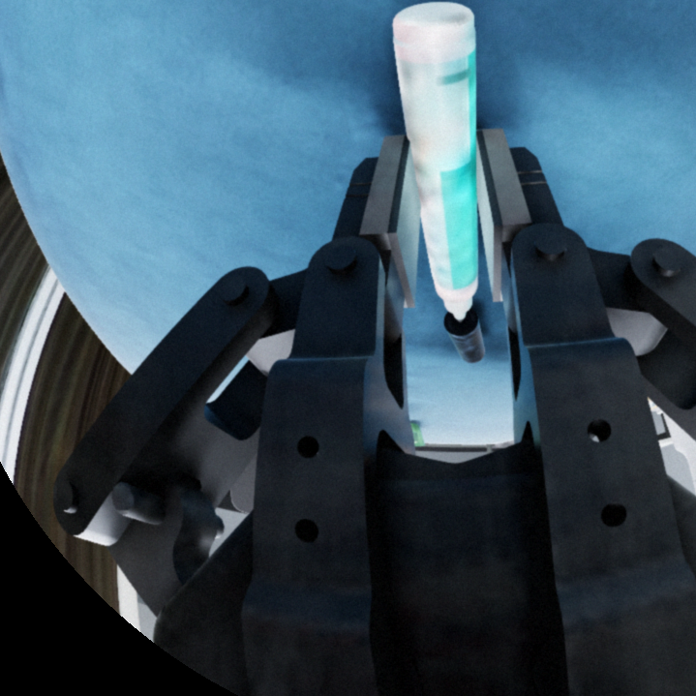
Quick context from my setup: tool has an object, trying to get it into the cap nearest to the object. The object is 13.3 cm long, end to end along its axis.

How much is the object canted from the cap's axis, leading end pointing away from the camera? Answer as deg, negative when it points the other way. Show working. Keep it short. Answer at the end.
If it were straight, the object would be seen about 27° from end-on
It's seen about 25° from end-on
Its back end leans 27 - 25 = 2° nearer to the camera, so its leading end points further from the camera
=> 2

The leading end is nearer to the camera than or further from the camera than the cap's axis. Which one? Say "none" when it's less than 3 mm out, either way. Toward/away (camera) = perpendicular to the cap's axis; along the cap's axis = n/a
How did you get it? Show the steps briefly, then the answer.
Leading end at [460, 320], cap at [460, 320]
Gap along the axis ≈ 4.6 mm
Pushed straight in, it lands at [461, 324]
Its miss has a component of 4.4 px nearer to the camera
Scale that way ≈ 1.9 px/mm
Offset = 4.4 / 1.9 = 2.3 mm
=> none
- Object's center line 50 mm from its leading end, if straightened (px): [437, 257]
